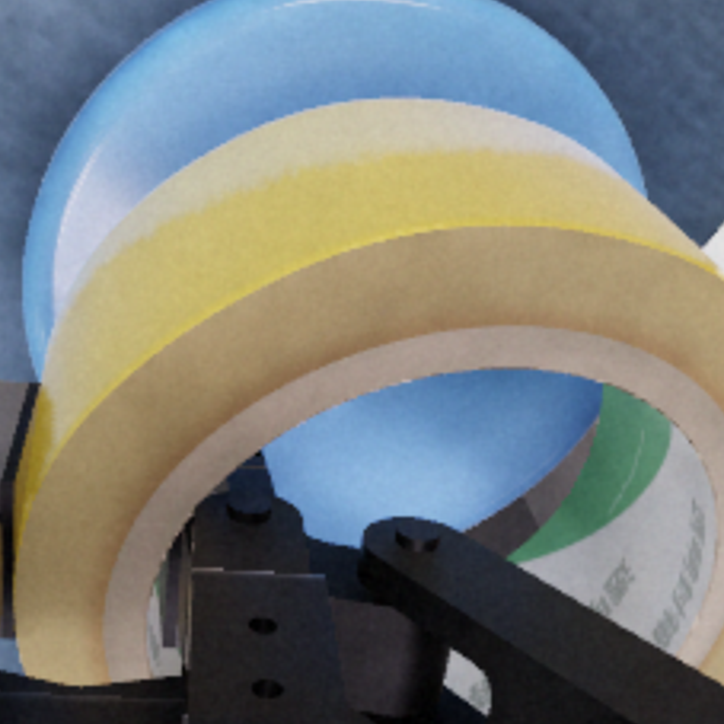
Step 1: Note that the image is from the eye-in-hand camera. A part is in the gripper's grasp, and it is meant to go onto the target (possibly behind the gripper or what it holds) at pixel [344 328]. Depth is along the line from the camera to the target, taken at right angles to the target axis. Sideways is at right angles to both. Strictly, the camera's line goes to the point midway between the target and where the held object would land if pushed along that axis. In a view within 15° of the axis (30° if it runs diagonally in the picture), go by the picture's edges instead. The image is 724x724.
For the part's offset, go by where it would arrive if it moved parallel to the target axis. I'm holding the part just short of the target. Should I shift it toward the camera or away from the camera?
I should shift it toward the camera.
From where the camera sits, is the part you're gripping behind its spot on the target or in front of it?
Behind
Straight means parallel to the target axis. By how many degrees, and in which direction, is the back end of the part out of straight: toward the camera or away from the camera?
3°, away from the camera
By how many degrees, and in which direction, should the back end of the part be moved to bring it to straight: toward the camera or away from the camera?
3°, toward the camera
